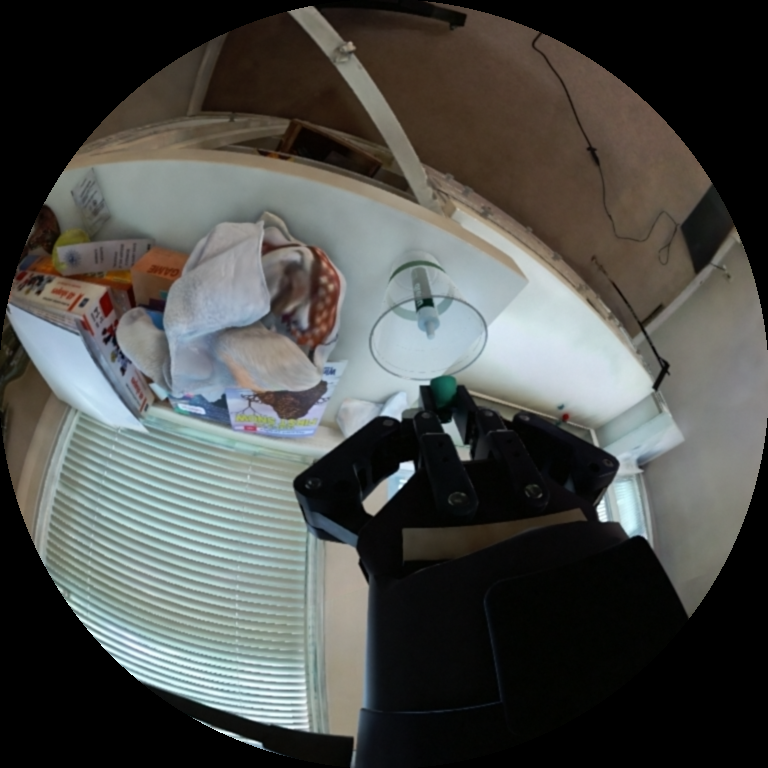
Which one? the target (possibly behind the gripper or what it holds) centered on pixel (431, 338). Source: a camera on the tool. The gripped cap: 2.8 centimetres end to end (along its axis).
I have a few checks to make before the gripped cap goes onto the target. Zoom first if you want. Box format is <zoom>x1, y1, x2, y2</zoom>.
<zoom>360, 320, 510, 470</zoom>
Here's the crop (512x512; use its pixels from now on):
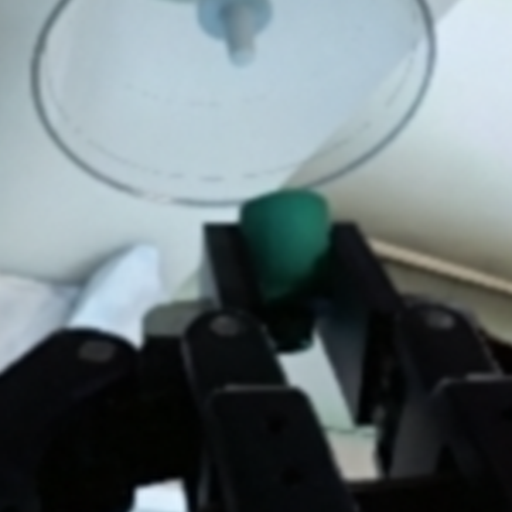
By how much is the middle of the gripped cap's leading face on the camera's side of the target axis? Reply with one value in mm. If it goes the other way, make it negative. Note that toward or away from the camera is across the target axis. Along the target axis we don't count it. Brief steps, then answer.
Leading end at x=282, y=206, target at x=243, y=62
Gap along the axis ≈ 41.9 mm
Pushed straight on, it lands at x=253, y=51
Its miss has a component of 9.3 px towards the camera
Scale that way ≈ 3.24 px/mm
Offset = 9.3 / 3.24 = 2.9 mm
Final answer: 2.9
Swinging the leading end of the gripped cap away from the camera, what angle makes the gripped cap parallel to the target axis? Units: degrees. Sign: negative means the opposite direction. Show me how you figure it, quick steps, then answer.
If it were straight, the gripped cap would be seen about 55° from end-on
It's seen about 66° from end-on
Its tail end leans 66 - 55 = 11° away from the camera, so its leading end points towards the camera
Final answer: 11
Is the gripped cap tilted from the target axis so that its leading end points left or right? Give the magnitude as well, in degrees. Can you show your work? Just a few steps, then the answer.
Leading end at x=282, y=206
20 mm back along its center line: x=285, y=308
If it were straight, that would be at x=297, y=297
The difference has a component of 13.1 px left
At about 5.59 px/mm, that's 13.1 / 5.59 = 2.3 mm
Its tail end leans asin(2.3 / 20) = 7° that way, so its leading end points right
Final answer: 7° right
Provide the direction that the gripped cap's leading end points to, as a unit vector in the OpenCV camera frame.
[0.05, -0.92, 0.39]
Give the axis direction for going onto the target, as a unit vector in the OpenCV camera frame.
[-0.01, -0.81, 0.59]
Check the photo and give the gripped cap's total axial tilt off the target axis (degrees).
14
